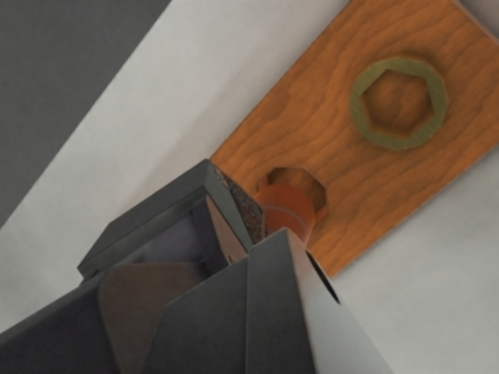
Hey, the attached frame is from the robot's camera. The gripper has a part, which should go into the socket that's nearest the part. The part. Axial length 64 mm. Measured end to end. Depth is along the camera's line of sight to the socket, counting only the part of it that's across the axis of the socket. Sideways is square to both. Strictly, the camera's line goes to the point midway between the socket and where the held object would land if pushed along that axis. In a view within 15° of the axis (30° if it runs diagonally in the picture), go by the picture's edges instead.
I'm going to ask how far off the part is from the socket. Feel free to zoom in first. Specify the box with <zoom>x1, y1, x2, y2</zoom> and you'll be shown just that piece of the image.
<zoom>210, 140, 340, 270</zoom>
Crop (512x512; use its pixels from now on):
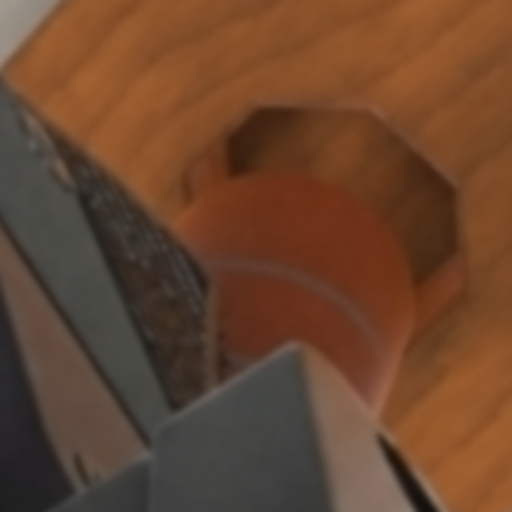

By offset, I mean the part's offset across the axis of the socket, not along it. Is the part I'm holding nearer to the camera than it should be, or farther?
It's farther than it should be.

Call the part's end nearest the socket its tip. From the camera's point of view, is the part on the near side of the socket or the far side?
The far side.

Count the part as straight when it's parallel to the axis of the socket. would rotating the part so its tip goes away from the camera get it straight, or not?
no

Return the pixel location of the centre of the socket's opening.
(320, 236)

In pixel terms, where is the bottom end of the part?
(288, 288)

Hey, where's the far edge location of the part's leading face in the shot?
(235, 388)

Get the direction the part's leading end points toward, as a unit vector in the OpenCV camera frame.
[0.26, -0.36, 0.90]

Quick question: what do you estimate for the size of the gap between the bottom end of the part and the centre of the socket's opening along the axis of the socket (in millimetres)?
6 mm

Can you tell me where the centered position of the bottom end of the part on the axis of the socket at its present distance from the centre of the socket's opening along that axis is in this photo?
(307, 262)

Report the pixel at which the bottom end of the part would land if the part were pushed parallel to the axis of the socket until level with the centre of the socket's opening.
(302, 262)

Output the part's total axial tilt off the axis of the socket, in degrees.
4.0°
